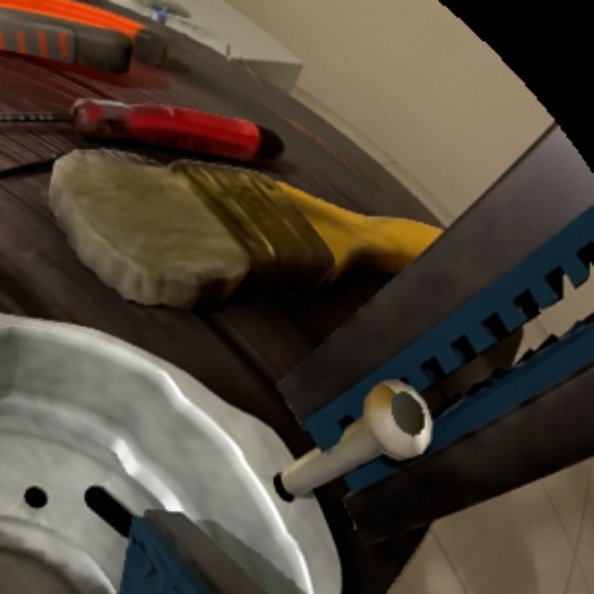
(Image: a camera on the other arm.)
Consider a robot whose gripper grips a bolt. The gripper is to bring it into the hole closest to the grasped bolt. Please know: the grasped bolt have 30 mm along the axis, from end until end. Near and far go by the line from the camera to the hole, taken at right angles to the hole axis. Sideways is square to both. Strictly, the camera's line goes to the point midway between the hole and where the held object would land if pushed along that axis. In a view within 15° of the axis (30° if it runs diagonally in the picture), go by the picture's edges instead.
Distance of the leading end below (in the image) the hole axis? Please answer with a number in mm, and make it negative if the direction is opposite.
-0.1
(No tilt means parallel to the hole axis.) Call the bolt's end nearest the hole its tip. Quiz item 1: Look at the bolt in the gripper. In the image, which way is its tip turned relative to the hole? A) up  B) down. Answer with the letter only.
A
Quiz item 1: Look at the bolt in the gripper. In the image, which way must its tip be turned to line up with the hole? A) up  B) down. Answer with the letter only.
B
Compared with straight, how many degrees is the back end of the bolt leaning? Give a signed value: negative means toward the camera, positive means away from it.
-18°
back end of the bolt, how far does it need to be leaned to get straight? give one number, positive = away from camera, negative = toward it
+18°
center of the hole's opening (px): [286, 487]
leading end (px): [293, 481]
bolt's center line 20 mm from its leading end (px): [359, 442]
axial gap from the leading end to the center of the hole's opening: 1.9 mm
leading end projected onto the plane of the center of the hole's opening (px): [285, 486]
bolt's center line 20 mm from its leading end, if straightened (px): [384, 414]
